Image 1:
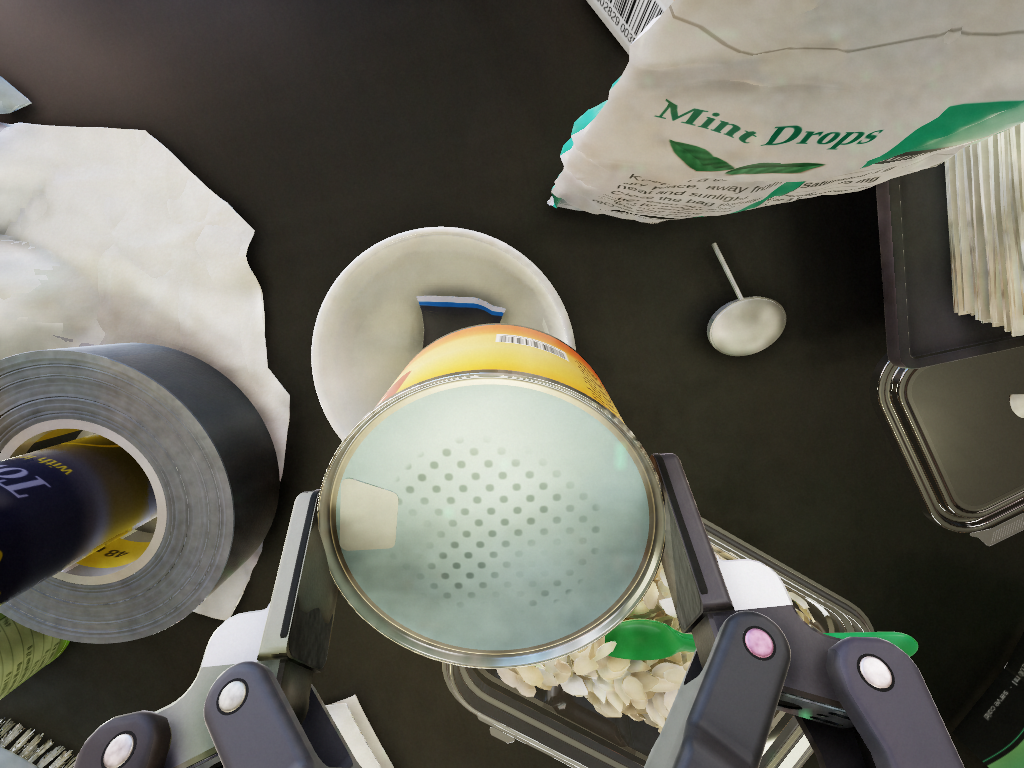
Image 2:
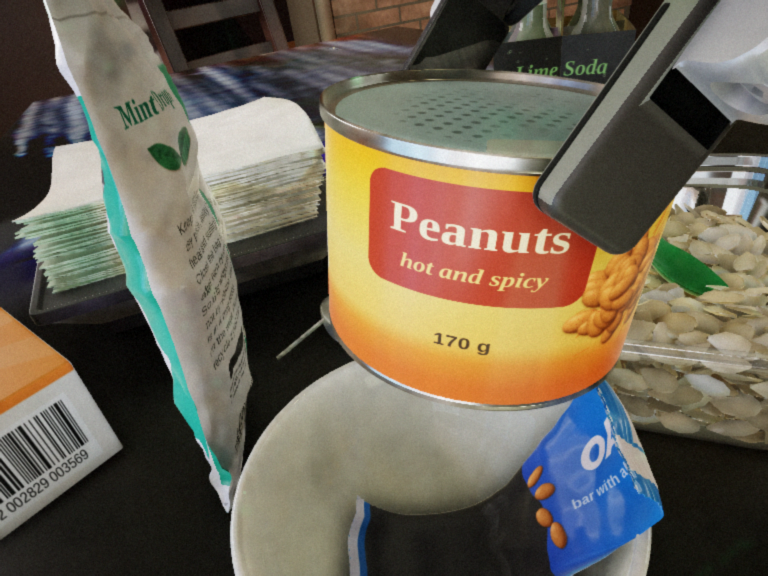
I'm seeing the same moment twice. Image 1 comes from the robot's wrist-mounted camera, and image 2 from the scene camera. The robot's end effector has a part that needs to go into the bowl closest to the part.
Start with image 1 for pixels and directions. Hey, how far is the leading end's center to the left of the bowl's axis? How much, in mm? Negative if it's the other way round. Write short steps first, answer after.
Leading end at (499, 435), bowl at (443, 364)
Gap along the axis ≈ 35.2 mm
Pushed straight in, it lands at (501, 414)
Its miss has a component of 57.9 px to the right
Scale that way ≈ 2.27 px/mm
Offset = 57.9 / 2.27 = 25.5 mm
=> -25.5
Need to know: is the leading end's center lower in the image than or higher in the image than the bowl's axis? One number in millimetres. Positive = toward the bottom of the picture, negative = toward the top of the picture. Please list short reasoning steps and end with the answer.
Leading end at (499, 435), bowl at (443, 364)
Gap along the axis ≈ 35.2 mm
Pushed straight in, it lands at (501, 414)
Its miss has a component of 49.9 px toward the bottom of the picture
Scale that way ≈ 2.24 px/mm
Offset = 49.9 / 2.24 = 22.3 mm
=> 22.3
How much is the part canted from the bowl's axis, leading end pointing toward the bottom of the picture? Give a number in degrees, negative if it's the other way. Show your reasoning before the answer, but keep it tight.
Leading end at (499, 435)
50 mm back along its center line: (493, 516)
If it were straight, that would be at (493, 486)
The difference has a component of 31.0 px toward the bottom of the picture
At about 3.6 px/mm, that's 31.0 / 3.6 = 8.6 mm
Its back end leans asin(8.6 / 50) = 10° that way, so its leading end points toward the top of the picture
=> -10
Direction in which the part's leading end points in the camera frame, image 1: [0.00, -0.32, 0.95]
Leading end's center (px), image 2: (471, 308)
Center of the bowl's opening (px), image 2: (429, 471)
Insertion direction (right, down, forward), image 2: [0.13, 0.83, 0.55]
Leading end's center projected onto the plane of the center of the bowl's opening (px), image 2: (475, 393)
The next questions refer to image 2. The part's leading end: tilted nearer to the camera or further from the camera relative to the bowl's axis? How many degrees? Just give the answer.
2 degrees nearer
